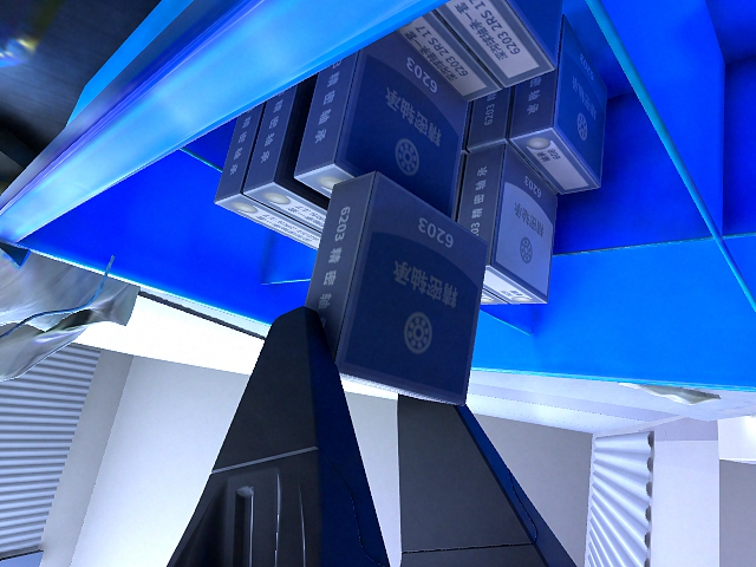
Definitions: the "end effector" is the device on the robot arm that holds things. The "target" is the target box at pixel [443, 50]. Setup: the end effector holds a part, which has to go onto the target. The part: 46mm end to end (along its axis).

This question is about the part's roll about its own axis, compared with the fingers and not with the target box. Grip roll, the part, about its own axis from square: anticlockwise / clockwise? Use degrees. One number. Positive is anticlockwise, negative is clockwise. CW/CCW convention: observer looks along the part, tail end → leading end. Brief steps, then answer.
Across its leading end, its midline runs from (353,176) to (467,246)
Square in the fingers, that would run from (362,174) to (458,247)
So it's rolled about 7° anticlockwise
Final answer: 7
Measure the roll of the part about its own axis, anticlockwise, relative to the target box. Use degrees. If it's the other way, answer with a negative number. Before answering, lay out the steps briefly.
Across its leading end, its midline runs from (353,176) to (467,246)
Matched to the target box, that would run from (357,175) to (463,246)
So it's rolled about 3° anticlockwise
Final answer: 3
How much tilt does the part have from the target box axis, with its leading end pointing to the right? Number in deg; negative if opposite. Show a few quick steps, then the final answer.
Leading end at (416,215)
30 mm back along its center line: (395,325)
If it were straight, that would be at (398,325)
The difference has a component of 2.4 px to the left
At about 4.03 px/mm, that's 2.4 / 4.03 = 0.6 mm
Its tail end leans asin(0.6 / 30) = 1° that way, so its leading end points to the right
Final answer: 1
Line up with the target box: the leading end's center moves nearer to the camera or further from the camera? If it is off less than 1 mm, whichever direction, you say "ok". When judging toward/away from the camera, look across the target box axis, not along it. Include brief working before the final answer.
Leading end at (416,215), target box at (443,50)
Gap along the axis ≈ 45.9 mm
Pushed straight on, it lands at (441,69)
Its miss has a component of 19.1 px further from the camera
Scale that way ≈ 2.54 px/mm
Offset = 19.1 / 2.54 = 7.5 mm
Final answer: nearer
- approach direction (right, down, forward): [0.17, -0.95, 0.25]
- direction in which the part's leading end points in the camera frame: [0.19, -0.95, 0.25]
